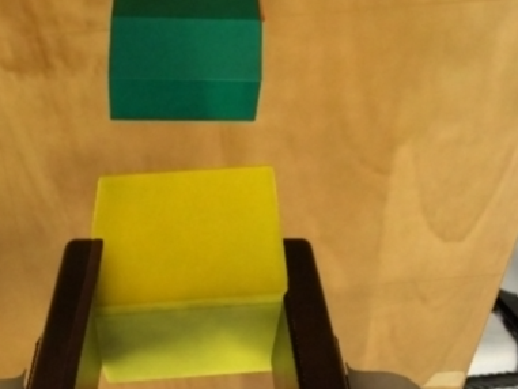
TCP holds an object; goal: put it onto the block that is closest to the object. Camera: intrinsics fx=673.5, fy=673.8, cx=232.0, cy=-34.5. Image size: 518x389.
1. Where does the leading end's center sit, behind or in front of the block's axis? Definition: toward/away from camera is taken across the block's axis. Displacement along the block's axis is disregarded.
in front
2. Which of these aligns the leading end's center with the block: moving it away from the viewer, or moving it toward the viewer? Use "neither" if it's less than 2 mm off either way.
away
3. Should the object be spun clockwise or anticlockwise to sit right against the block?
clockwise
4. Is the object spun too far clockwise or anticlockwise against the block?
anticlockwise
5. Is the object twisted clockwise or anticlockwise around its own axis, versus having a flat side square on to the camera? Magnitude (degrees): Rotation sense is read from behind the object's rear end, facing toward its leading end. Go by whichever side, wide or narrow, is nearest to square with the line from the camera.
anticlockwise, 4 degrees
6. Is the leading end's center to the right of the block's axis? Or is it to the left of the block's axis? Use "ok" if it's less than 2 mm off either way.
ok
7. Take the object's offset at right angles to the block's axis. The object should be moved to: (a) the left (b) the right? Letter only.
a
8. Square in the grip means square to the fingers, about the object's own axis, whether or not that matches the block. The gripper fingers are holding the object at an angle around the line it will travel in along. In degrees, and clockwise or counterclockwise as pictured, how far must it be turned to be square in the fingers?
6 degrees, clockwise
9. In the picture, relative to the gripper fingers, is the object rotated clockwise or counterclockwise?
It's rotated counterclockwise.
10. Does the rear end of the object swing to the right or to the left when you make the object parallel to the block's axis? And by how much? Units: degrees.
0 degrees
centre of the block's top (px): [184, 101]
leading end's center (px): [191, 206]
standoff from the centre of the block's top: 32.8 mm
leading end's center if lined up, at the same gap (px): [184, 218]
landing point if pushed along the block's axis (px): [190, 89]
